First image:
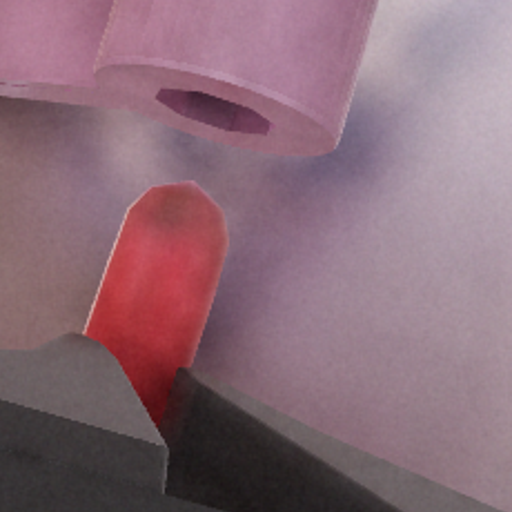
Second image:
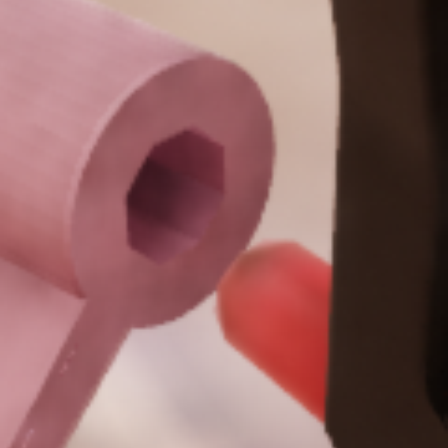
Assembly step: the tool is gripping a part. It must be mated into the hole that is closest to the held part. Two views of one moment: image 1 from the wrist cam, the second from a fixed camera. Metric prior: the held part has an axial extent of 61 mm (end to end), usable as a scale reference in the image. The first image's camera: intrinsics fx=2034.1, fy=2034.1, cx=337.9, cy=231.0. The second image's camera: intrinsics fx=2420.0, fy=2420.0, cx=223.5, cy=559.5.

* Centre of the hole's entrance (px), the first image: [215, 112]
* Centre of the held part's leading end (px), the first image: [191, 179]
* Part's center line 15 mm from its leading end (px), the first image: [140, 343]
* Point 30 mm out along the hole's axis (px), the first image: [114, 449]
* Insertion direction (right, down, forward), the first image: [0.26, -0.94, 0.20]
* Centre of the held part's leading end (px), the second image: [230, 265]
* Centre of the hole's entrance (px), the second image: [176, 195]
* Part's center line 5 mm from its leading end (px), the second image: [277, 302]
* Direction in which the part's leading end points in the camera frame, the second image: [-0.70, -0.60, 0.39]
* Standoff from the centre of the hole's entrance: 5 mm
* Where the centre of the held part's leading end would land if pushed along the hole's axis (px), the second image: [180, 240]
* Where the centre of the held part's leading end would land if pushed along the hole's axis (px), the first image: [209, 121]

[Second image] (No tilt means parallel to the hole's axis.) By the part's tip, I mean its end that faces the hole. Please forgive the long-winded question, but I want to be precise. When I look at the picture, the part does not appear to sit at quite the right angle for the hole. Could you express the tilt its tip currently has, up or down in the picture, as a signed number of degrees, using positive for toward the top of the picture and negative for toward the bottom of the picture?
+11°

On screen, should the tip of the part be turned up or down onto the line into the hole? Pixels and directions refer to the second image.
down

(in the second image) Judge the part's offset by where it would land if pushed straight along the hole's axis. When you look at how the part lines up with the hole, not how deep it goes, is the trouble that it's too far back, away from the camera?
Yes

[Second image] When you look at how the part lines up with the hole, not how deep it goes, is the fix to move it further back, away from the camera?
No

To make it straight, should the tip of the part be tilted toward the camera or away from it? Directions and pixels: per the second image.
The tip should be tilted 10° away from the camera.

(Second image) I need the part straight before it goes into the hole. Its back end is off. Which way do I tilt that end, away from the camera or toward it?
Toward the camera.
